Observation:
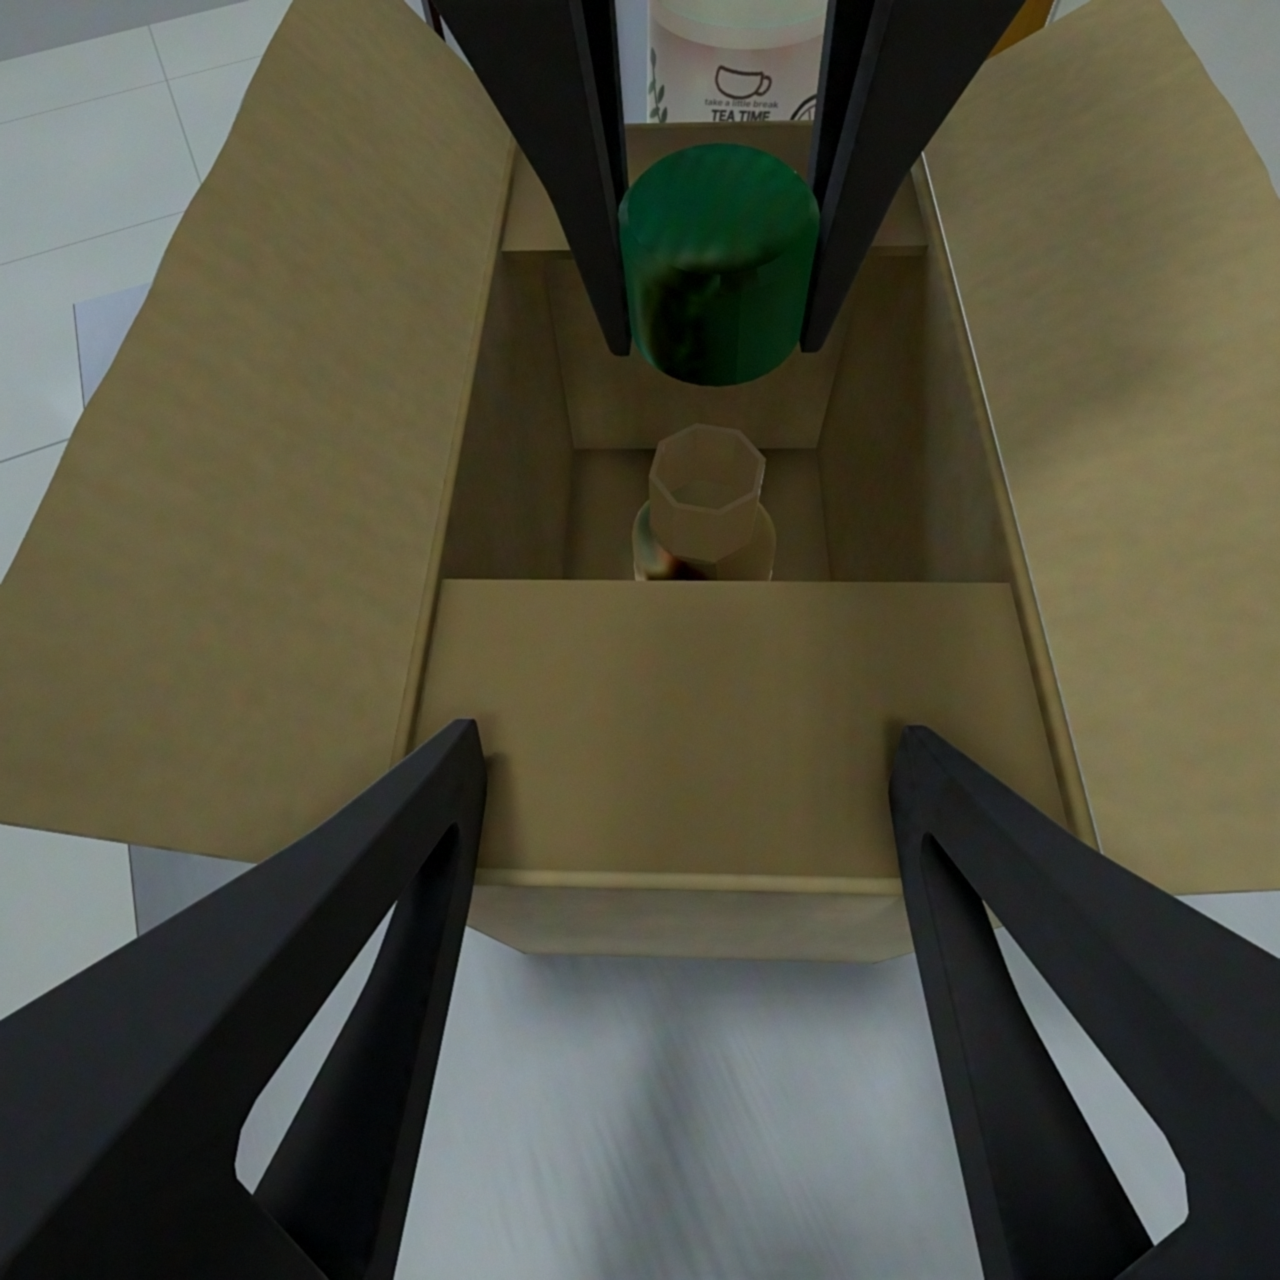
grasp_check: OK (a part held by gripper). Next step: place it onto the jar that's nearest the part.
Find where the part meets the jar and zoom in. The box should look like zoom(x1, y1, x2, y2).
zoom(450, 80, 1000, 630)
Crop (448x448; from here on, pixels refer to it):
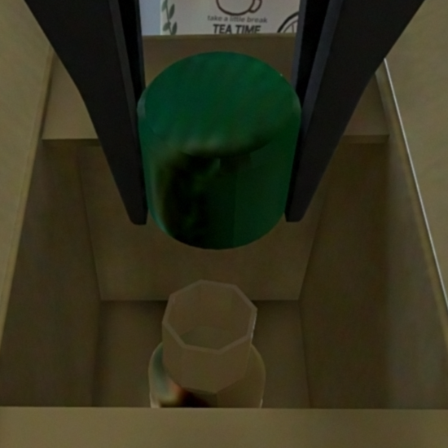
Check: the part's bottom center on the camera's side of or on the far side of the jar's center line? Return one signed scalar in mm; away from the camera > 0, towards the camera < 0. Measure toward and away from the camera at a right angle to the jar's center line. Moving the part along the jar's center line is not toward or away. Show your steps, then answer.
Bottom at (216, 193), jar at (209, 315)
Gap along the axis ≈ 36.8 mm
Pushed straight on, it lands at (208, 304)
Its miss has a component of 10.4 px away from the camera
Scale that way ≈ 2.77 px/mm
Offset = 10.4 / 2.77 = 3.8 mm
Final answer: 3.8
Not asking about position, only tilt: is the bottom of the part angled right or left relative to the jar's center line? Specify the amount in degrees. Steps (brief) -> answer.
Bottom at (216, 193)
20 mm back along its center line: (219, 116)
If it were straight, that would be at (222, 107)
The difference has a component of 2.0 px left
At about 5.11 px/mm, that's 2.0 / 5.11 = 0.4 mm
Its tail end leans asin(0.4 / 20) = 1° that way, so its bottom points right
Final answer: Right, 1°
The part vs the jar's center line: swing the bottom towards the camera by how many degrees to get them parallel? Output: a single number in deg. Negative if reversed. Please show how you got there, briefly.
If it were straight, the part would be seen about 51° from end-on
It's seen about 44° from end-on
Its tail end leans 51 - 44 = 7° towards the camera, so its bottom points away from the camera
Final answer: 7
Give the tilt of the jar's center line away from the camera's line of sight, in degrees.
41°
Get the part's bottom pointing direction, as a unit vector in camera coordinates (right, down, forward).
[0.06, 0.34, 0.94]
